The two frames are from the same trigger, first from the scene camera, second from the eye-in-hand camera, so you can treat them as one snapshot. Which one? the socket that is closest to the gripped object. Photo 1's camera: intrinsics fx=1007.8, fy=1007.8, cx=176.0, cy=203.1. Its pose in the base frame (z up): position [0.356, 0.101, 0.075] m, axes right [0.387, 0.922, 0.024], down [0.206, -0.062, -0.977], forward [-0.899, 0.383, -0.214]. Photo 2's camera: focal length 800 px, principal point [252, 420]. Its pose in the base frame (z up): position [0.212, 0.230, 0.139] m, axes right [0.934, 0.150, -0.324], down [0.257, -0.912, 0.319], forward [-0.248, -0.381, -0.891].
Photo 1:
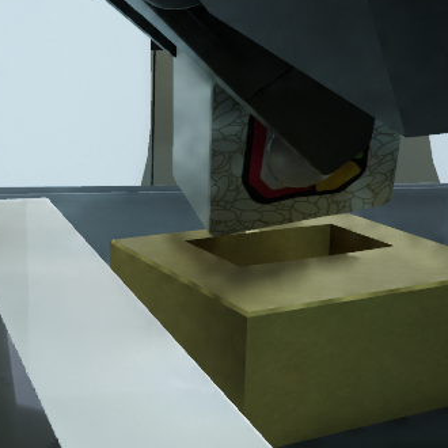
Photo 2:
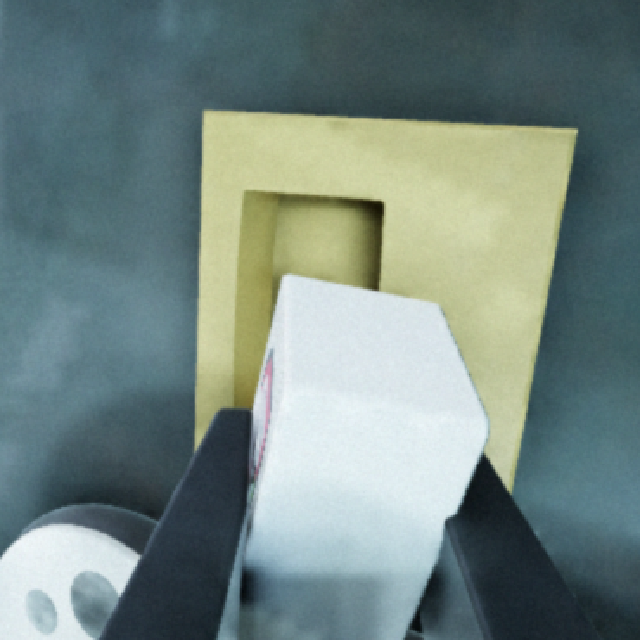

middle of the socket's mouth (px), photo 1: [289, 243]
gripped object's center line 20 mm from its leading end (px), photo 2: [336, 491]
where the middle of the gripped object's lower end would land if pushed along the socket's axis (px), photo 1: [277, 256]

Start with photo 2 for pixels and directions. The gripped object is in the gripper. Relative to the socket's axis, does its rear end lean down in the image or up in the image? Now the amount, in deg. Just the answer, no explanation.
11.6° down
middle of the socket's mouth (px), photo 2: [302, 321]
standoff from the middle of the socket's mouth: 12.4 mm
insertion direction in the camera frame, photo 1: [-0.02, 0.98, 0.21]

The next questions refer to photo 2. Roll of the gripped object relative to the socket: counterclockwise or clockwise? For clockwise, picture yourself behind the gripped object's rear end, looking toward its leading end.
clockwise

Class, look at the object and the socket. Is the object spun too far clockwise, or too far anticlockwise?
clockwise
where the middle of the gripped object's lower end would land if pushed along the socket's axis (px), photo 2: [347, 380]
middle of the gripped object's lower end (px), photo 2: [327, 405]
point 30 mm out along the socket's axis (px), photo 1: [296, 93]
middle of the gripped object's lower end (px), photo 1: [280, 193]

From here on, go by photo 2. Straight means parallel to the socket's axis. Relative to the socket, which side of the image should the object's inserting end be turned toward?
Right

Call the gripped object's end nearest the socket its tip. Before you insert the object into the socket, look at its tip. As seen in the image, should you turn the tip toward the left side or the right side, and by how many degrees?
The right side, 16.7 degrees
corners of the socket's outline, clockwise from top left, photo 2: [240, 189], [388, 201], [362, 447], [230, 424]
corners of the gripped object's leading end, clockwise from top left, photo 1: [172, 182], [342, 153], [391, 204], [208, 239]

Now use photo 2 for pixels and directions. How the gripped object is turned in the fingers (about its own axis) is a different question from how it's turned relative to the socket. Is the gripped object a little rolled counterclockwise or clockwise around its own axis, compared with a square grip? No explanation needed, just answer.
clockwise
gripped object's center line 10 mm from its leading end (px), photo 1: [283, 147]

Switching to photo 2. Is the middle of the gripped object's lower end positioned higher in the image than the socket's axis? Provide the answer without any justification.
no

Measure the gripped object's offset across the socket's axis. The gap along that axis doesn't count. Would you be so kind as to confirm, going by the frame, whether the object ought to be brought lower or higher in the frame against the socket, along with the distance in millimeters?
Higher, 8.5 mm
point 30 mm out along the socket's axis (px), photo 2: [234, 375]

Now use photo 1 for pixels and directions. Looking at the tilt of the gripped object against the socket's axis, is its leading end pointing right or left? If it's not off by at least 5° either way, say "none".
none

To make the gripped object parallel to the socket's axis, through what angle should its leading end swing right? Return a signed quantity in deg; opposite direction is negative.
+1.2

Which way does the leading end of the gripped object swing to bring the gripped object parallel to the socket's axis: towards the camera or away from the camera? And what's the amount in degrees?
20.5° towards

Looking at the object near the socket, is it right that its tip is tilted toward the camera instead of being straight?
No
